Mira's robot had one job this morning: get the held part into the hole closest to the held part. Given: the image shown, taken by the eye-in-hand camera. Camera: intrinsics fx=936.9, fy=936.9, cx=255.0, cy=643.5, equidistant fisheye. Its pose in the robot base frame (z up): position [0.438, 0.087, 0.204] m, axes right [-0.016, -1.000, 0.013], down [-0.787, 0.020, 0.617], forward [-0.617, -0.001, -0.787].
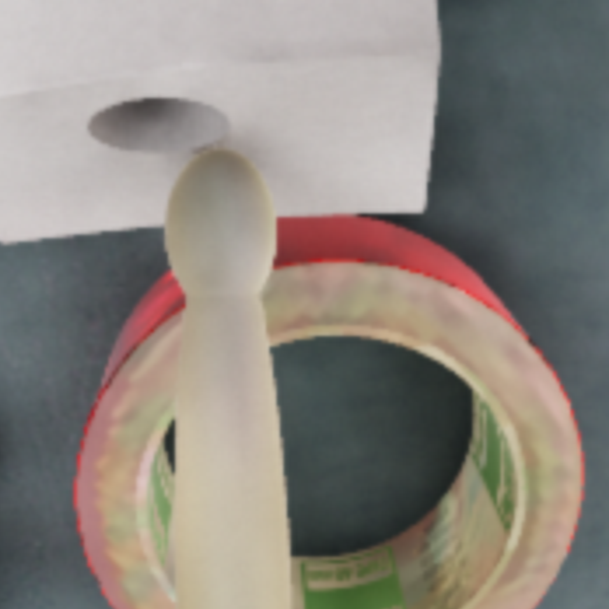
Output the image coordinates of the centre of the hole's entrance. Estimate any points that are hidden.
(158,126)
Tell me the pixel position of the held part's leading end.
(218,148)
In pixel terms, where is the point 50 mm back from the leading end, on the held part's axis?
(230,510)
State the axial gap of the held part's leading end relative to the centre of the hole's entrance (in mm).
0.4 mm
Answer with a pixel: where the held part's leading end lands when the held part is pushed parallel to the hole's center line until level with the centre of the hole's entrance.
(218,145)
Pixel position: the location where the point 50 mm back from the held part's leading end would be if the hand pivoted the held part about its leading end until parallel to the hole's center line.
(224,514)
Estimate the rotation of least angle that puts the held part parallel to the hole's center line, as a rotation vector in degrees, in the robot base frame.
[0, 9, -1]
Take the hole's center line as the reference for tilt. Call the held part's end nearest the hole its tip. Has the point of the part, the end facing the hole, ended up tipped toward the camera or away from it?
Toward the camera
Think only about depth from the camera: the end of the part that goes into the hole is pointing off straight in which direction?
Toward the camera
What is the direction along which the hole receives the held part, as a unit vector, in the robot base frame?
[0.86, 0.00, -0.50]
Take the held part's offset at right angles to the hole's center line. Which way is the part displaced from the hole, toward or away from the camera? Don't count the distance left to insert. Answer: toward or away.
away
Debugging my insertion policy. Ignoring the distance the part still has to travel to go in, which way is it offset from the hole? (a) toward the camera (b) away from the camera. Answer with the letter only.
b
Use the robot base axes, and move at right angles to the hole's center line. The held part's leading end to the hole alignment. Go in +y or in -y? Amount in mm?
+y, 7.3 mm
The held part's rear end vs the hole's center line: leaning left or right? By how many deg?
right, 1°
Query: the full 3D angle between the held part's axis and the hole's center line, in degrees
9°
